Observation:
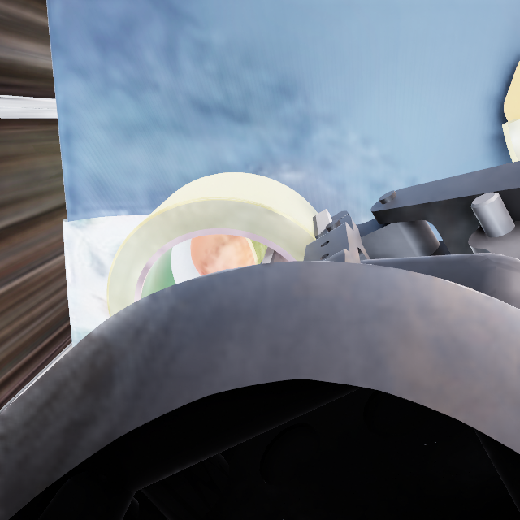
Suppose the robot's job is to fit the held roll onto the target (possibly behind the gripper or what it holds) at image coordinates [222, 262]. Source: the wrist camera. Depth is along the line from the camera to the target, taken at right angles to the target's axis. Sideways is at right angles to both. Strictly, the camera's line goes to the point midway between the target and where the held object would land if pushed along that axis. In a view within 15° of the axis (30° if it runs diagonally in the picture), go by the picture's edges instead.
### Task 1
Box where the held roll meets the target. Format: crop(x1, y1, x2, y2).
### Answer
crop(90, 120, 360, 390)
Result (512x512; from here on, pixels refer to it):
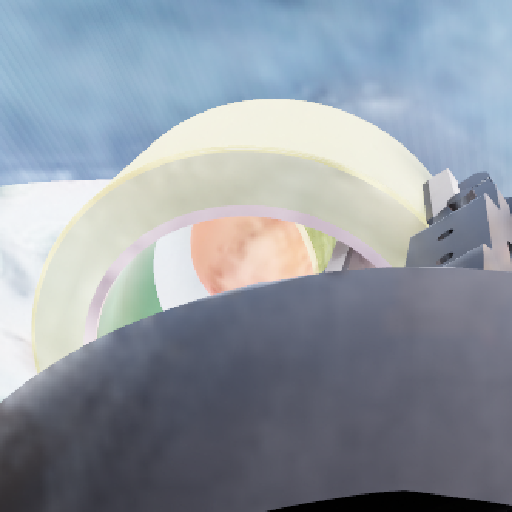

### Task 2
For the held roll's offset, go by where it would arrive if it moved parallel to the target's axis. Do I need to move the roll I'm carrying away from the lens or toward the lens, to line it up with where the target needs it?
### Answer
I need to move it away from the lens.

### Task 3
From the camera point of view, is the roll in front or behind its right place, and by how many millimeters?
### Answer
In front, 5 mm

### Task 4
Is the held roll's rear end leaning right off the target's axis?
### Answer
yes

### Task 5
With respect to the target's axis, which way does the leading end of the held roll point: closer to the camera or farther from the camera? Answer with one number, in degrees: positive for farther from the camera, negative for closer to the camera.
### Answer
-2

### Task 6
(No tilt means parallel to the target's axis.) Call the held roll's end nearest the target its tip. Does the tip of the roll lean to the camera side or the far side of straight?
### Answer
It leans to the camera side, by 2°.

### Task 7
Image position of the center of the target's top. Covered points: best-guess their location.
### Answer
x=250, y=270

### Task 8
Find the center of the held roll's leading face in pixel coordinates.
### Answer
x=281, y=280

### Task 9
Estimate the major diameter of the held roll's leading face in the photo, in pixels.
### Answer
364

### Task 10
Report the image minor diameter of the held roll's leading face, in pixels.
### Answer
326

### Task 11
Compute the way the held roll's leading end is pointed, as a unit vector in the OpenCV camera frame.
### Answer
[0.06, -0.41, 0.91]

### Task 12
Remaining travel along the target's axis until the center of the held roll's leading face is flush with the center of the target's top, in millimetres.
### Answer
7 mm

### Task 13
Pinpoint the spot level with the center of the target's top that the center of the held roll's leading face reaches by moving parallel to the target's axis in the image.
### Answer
x=285, y=271
